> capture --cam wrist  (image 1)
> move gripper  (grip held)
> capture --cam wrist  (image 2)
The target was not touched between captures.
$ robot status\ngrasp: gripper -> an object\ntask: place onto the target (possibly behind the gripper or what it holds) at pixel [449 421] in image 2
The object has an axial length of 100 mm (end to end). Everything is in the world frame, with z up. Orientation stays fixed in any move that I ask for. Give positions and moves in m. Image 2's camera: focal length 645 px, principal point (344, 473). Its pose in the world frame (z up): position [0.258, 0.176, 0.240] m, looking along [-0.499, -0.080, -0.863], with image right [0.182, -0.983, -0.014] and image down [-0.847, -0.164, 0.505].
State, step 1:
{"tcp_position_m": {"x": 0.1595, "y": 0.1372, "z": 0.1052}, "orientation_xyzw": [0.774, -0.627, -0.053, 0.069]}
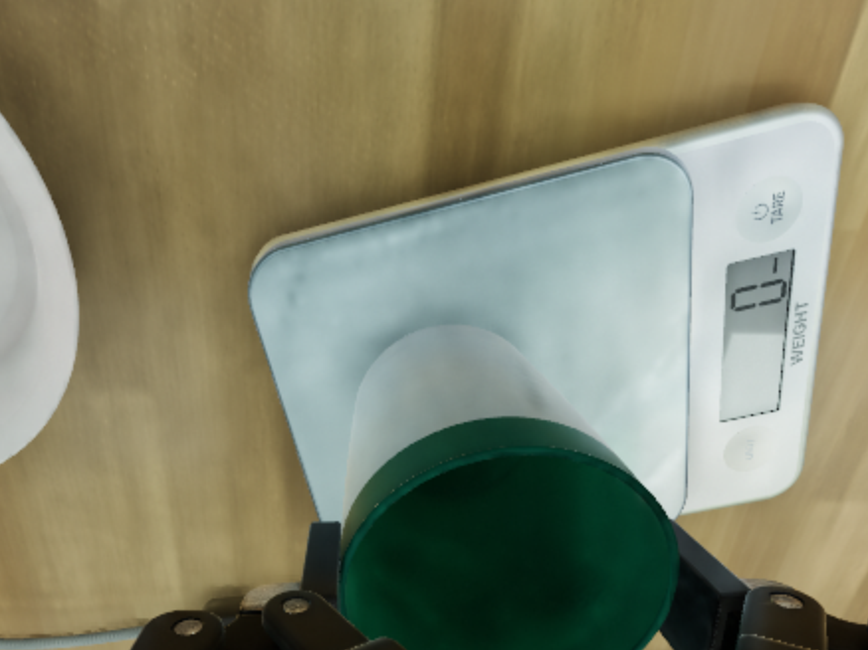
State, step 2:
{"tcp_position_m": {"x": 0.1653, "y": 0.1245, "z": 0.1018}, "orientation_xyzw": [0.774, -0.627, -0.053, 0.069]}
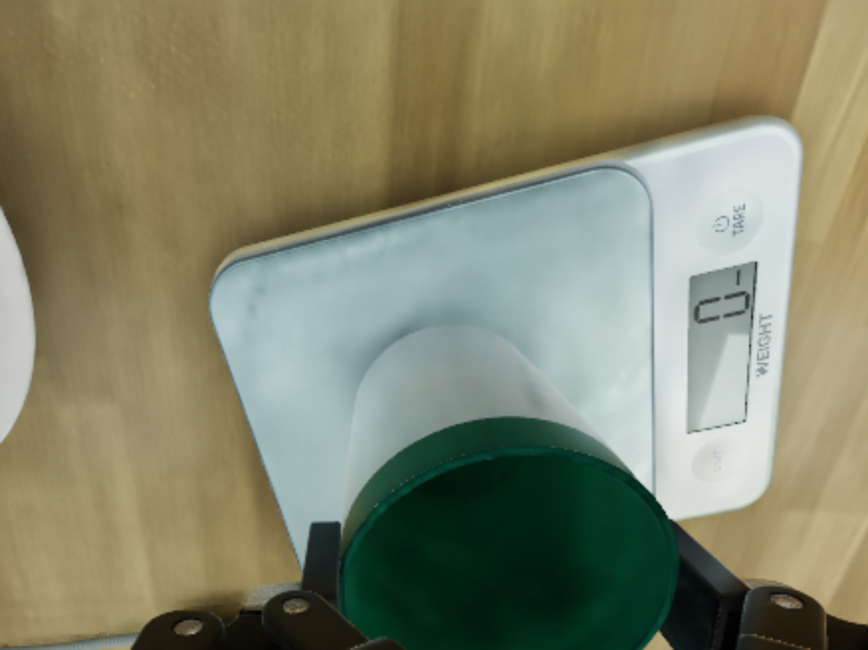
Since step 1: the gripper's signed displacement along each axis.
{"x": 0.0058, "y": -0.0127, "z": -0.0034}
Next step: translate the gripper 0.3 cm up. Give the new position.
{"x": 0.1653, "y": 0.1245, "z": 0.1048}
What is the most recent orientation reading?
[0.774, -0.627, -0.053, 0.069]
